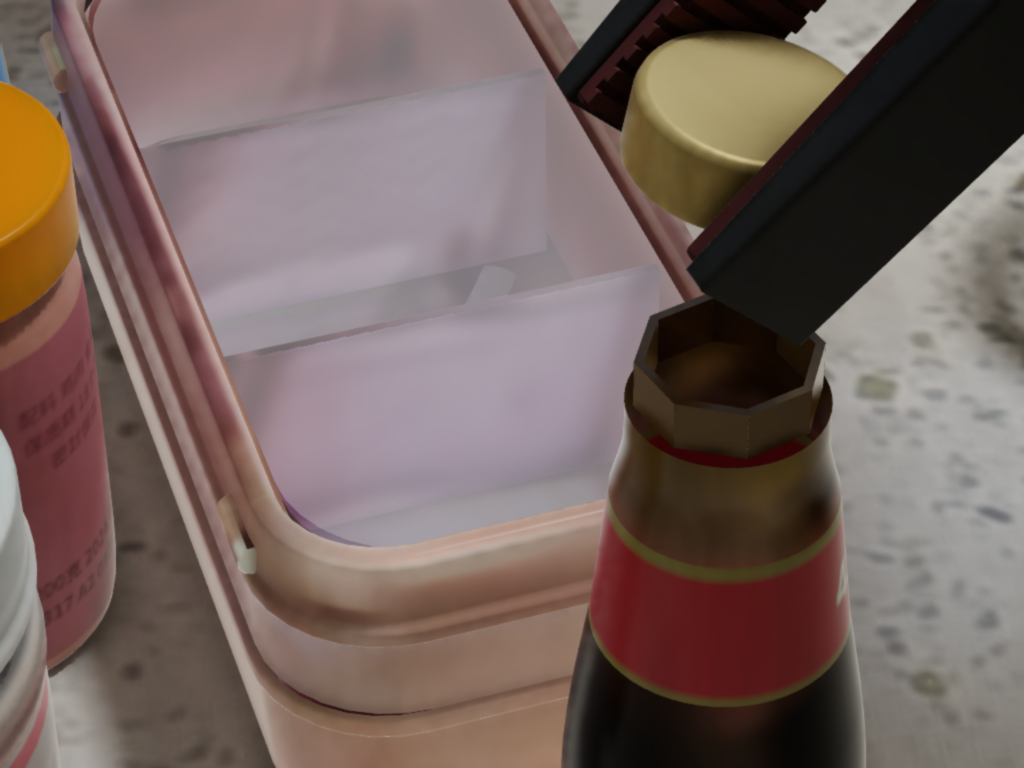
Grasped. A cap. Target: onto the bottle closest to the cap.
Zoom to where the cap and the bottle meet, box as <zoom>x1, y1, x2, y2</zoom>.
<zoom>500, 40, 960, 500</zoom>
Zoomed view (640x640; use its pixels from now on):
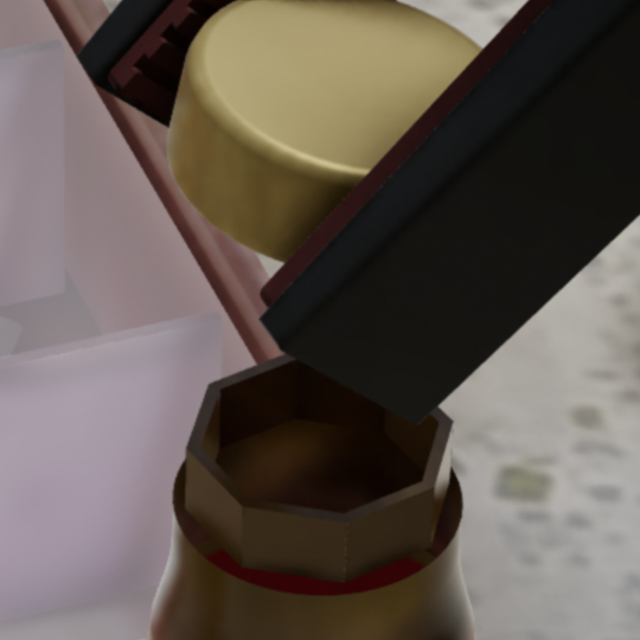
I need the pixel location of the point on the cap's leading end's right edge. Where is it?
(496, 205)
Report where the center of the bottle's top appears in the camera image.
(320, 434)
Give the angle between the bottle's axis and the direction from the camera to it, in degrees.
50°
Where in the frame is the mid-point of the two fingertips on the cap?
(262, 217)
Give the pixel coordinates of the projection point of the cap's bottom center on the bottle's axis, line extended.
(330, 174)
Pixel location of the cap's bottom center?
(331, 176)
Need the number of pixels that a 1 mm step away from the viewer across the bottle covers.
6.2
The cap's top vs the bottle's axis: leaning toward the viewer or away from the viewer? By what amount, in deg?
Away, 1°
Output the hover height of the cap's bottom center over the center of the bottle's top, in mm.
33.7 mm
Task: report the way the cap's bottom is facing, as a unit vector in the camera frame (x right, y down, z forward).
[-0.16, 0.76, 0.64]
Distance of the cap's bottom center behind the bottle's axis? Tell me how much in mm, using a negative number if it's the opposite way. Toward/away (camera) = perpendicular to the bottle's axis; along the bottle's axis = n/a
-0.3
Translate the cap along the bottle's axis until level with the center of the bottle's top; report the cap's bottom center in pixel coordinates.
(320, 436)
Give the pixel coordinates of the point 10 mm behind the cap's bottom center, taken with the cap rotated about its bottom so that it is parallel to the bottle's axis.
(334, 94)
